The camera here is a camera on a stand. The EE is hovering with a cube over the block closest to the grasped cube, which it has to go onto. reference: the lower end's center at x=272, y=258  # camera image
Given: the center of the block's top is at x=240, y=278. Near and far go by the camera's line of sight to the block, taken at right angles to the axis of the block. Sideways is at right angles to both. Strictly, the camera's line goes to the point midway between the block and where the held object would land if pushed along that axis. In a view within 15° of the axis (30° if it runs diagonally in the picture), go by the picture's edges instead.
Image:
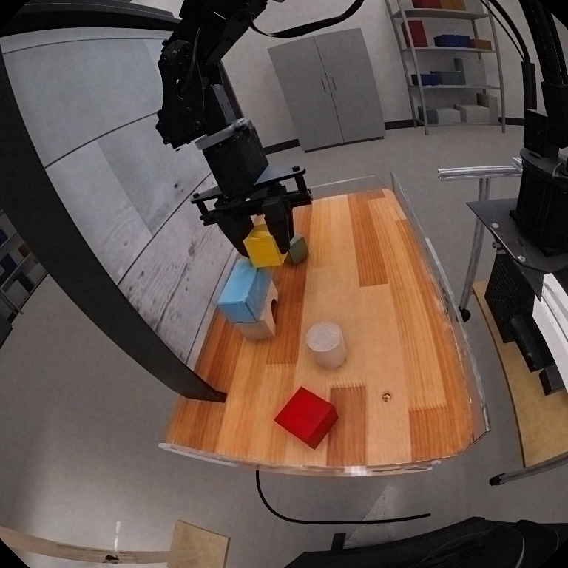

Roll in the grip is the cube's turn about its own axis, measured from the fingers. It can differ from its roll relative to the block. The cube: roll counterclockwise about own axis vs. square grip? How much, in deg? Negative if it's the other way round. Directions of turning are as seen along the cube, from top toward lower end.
0
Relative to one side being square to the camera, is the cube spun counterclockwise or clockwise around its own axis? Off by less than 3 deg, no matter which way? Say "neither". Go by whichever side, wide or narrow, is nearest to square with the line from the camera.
clockwise
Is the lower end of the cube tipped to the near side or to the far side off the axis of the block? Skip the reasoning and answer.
near side
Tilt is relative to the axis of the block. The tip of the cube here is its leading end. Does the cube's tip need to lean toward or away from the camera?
It needs to lean away from the camera.
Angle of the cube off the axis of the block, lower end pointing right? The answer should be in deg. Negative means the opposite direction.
-3
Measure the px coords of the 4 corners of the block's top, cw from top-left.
x=237, y=258, x=263, y=255, x=245, y=302, x=215, y=303
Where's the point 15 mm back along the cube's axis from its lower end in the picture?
x=267, y=244
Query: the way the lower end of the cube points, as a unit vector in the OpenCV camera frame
[0.28, 0.77, 0.58]
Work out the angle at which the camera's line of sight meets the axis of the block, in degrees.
55
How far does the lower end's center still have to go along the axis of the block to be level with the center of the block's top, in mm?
3.4 mm
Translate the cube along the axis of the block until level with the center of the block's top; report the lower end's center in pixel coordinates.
x=273, y=260
